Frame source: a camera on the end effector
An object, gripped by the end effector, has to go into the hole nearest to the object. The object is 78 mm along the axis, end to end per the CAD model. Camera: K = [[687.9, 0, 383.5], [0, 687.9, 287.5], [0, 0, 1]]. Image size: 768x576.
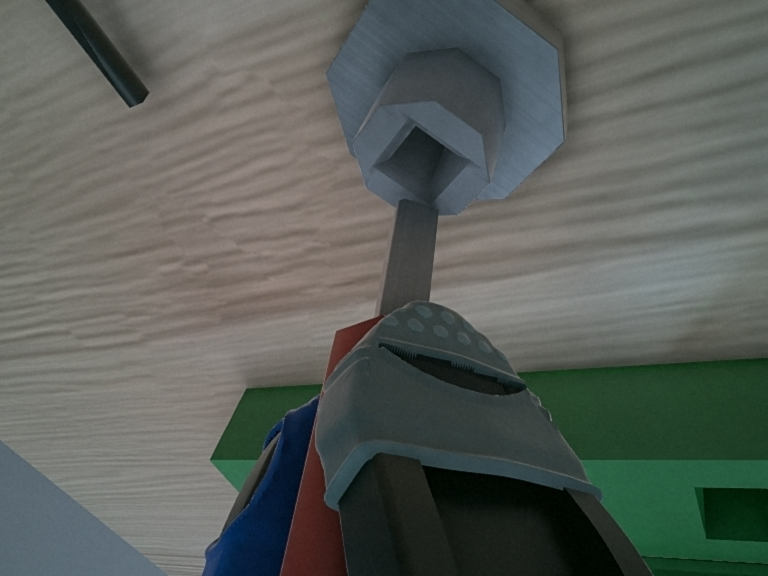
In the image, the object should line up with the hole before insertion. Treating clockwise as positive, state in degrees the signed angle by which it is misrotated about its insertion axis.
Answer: -19°

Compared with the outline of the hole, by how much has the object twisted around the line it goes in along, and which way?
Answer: Anticlockwise, 19°.

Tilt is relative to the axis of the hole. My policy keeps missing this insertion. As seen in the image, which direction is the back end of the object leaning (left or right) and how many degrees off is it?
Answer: Right, 8 degrees

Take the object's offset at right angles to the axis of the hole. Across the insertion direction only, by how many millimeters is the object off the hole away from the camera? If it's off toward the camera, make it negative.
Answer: +8.6 mm

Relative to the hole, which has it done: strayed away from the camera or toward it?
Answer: away

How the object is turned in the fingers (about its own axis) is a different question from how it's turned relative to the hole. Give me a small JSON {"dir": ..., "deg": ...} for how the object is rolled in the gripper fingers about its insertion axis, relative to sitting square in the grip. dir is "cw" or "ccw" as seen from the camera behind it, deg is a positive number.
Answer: {"dir": "ccw", "deg": 19}

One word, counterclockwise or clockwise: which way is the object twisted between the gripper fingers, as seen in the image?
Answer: counterclockwise

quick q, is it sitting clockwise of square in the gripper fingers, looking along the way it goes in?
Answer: no
